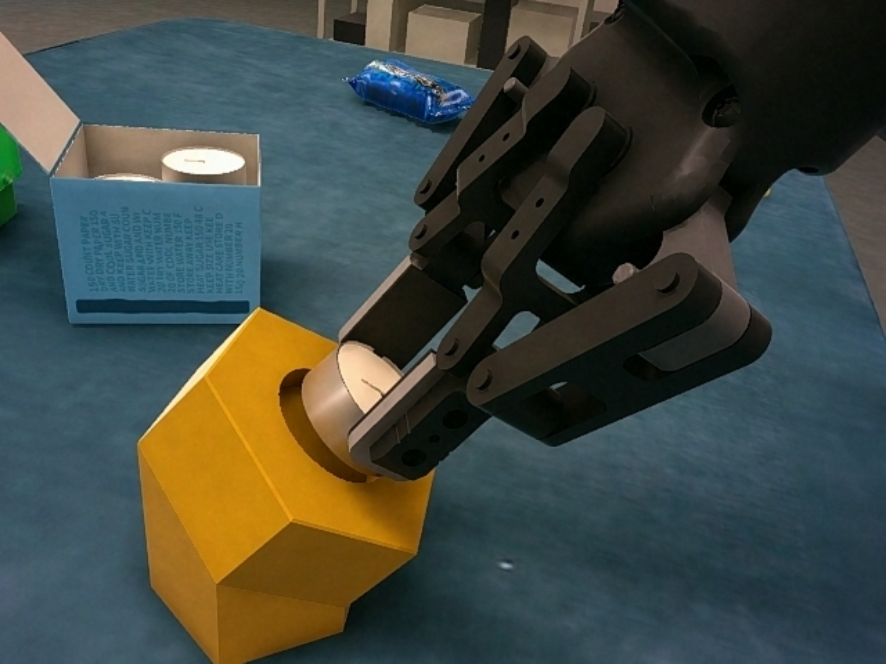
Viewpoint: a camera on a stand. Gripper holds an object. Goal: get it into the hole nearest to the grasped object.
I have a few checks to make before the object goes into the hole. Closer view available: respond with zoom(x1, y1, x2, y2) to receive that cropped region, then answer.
zoom(210, 280, 460, 530)
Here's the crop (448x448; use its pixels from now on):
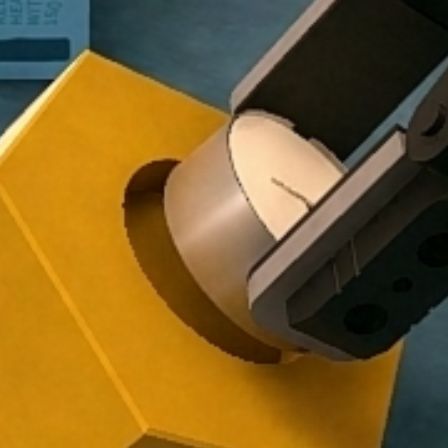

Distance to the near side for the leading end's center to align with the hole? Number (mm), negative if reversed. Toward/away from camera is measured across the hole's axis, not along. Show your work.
Leading end at x=250, y=255, hole at x=224, y=258
Gap along the axis ≈ 3.1 mm
Pushed straight in, it lands at x=238, y=266
Its miss has a component of 5.3 px to the far side
Scale that way ≈ 3.31 px/mm
Offset = 5.3 / 3.31 = 1.6 mm
Answer: 1.6

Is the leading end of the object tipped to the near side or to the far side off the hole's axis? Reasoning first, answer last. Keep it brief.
Leading end at x=250, y=255
10 mm back along its center line: x=293, y=220
If it were straight, that would be at x=290, y=220
The difference has a component of 1.9 px to the far side
At about 3.08 px/mm, that's 1.9 / 3.08 = 0.6 mm
Its tail end leans asin(0.6 / 10) = 3° that way, so its leading end points to the near side
Answer: Near side
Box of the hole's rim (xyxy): [123, 159, 316, 364]
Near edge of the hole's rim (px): x=168, y=306
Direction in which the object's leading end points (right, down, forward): [-0.73, 0.60, 0.33]
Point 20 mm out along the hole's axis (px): x=305, y=187
